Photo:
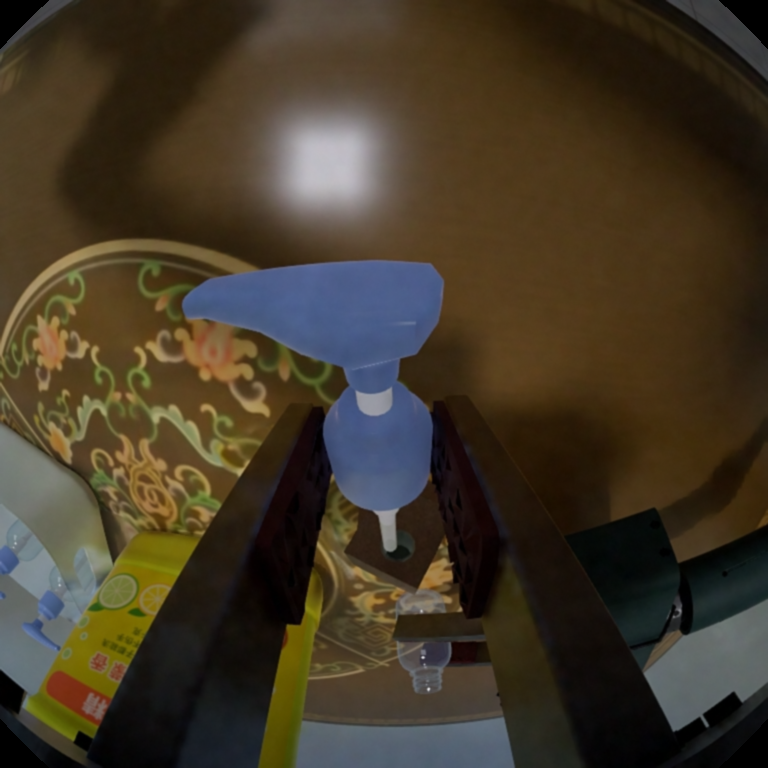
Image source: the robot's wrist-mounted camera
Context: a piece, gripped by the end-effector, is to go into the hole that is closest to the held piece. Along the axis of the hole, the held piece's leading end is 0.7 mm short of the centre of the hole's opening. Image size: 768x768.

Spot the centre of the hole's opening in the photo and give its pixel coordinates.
x=397, y=545
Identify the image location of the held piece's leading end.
x=390, y=545
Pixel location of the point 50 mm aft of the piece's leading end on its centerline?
x=383, y=482
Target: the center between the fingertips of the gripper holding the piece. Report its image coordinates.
x=379, y=438
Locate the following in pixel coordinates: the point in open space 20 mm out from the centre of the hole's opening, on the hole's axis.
x=397, y=532
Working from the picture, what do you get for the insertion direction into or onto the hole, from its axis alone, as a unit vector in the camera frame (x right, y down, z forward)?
[0.05, 0.62, 0.78]
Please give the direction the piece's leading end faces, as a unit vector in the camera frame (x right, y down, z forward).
[0.05, 0.68, 0.73]
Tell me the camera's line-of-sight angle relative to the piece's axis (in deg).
17 degrees
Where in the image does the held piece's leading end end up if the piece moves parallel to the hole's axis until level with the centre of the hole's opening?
x=390, y=545
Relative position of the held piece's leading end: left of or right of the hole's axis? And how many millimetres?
Left, 2.7 mm
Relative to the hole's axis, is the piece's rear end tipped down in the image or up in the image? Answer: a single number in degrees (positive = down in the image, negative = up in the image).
-5
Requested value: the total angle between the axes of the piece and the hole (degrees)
5 degrees
